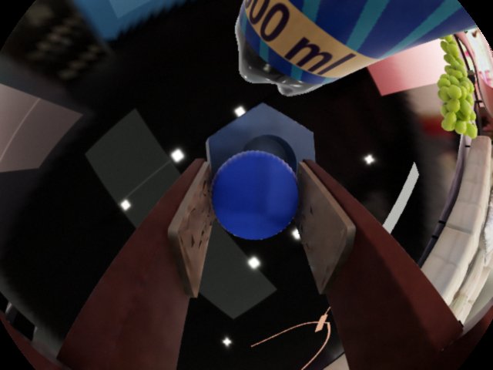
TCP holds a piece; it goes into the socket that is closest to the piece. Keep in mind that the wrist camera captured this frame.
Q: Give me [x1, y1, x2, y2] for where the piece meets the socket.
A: [120, 110, 330, 320]
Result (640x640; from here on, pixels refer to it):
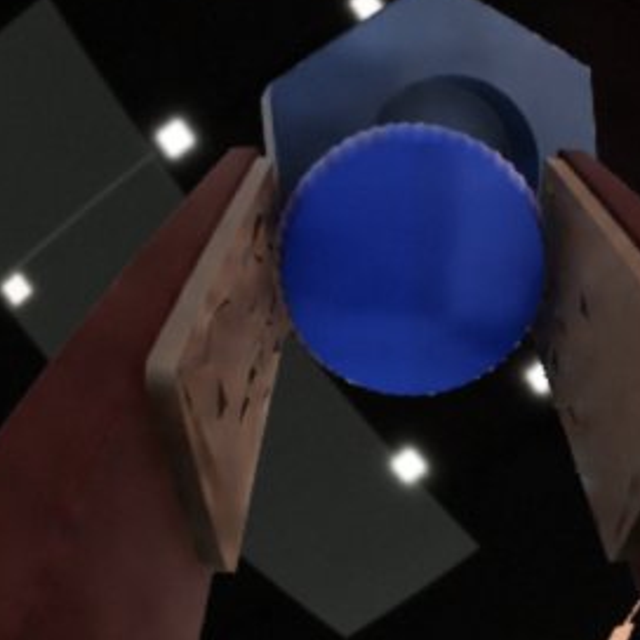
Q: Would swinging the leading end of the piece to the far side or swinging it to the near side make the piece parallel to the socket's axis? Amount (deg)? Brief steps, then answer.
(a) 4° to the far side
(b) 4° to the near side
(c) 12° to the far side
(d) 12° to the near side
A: Leading end at (406, 241)
10 mm back along its center line: (411, 261)
If it were straight, that would be at (432, 255)
The difference has a component of 17.1 px to the near side
At about 8.42 px/mm, that's 17.1 / 8.42 = 2.0 mm
Its back end leans asin(2.0 / 10) = 12° that way, so its leading end points to the far side
So: d
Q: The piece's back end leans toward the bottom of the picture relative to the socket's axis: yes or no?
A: yes
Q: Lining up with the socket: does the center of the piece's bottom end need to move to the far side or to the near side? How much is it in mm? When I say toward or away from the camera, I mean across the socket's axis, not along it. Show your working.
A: Leading end at (406, 241), socket at (454, 171)
Gap along the axis ≈ 16.7 mm
Pushed straight in, it lands at (376, 225)
Its miss has a component of 62.5 px to the near side
Scale that way ≈ 6.06 px/mm
Offset = 62.5 / 6.06 = 10.3 mm
So: far side, 10.3 mm
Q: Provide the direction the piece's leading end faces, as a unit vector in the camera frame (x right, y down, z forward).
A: [-0.02, -0.20, 0.98]
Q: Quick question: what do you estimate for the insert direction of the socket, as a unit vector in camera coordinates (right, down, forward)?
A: [-0.25, -0.13, 0.96]
